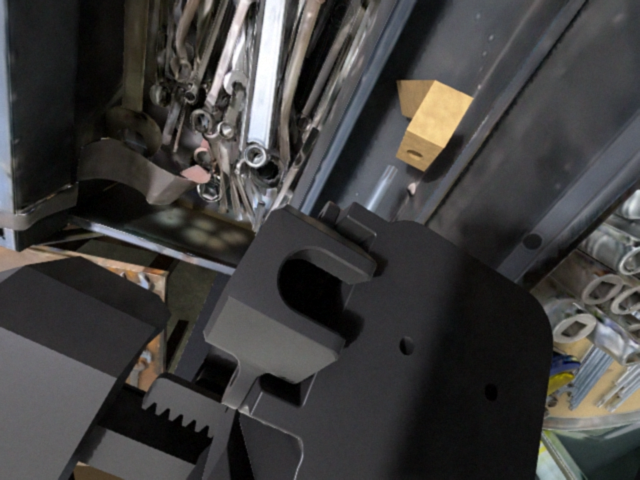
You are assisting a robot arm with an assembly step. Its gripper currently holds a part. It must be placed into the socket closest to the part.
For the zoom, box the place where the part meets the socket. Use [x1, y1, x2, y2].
[340, 120, 450, 230]
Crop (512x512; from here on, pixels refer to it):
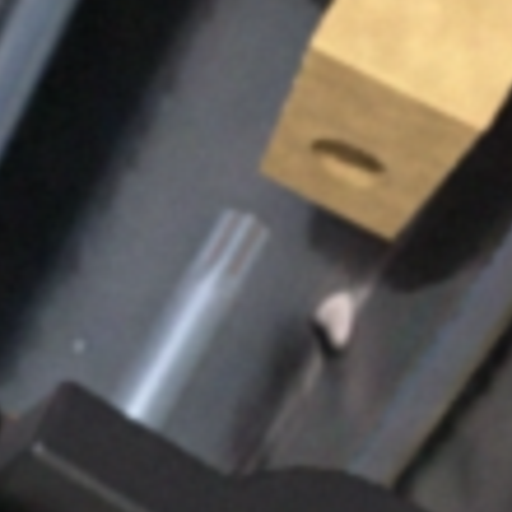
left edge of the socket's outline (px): (310, 143)
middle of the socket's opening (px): (350, 163)
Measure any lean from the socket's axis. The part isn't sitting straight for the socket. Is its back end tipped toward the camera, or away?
Toward
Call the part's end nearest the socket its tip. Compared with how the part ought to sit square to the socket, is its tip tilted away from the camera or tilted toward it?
Away from the camera
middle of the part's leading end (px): (247, 223)
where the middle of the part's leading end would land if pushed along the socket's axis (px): (300, 133)
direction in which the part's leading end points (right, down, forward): [0.51, -0.86, 0.04]
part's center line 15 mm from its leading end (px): (192, 318)
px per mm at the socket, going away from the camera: 3.0
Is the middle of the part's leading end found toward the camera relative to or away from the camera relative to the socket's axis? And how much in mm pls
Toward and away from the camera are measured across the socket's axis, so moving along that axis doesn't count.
1.5 mm toward
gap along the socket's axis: 13.8 mm
